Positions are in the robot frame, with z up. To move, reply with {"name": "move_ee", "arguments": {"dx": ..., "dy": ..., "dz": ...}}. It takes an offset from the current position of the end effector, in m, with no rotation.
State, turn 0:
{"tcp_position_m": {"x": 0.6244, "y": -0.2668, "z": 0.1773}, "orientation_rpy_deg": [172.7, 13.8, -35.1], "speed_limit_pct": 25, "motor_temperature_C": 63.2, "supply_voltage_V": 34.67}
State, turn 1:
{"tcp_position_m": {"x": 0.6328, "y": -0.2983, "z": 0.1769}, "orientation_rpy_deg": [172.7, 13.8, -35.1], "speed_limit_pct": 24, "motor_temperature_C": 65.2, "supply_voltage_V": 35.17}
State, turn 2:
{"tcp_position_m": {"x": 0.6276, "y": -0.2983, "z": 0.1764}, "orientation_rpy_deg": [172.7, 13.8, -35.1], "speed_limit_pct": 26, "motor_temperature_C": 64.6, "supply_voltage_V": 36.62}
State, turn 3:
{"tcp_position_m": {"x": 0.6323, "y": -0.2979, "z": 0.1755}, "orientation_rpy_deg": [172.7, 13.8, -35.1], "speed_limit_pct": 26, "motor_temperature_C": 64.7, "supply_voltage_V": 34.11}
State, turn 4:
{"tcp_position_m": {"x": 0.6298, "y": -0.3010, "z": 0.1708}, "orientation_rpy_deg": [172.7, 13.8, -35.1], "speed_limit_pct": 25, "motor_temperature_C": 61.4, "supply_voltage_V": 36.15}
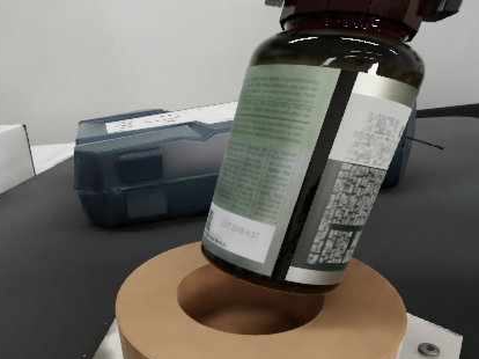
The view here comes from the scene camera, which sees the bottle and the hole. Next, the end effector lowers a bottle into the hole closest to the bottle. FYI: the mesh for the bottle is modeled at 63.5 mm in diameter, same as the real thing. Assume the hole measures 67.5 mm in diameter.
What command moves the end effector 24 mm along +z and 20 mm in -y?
{"name": "move_ee", "arguments": {"dx": 0.0000, "dy": -0.0200, "dz": 0.0240}}
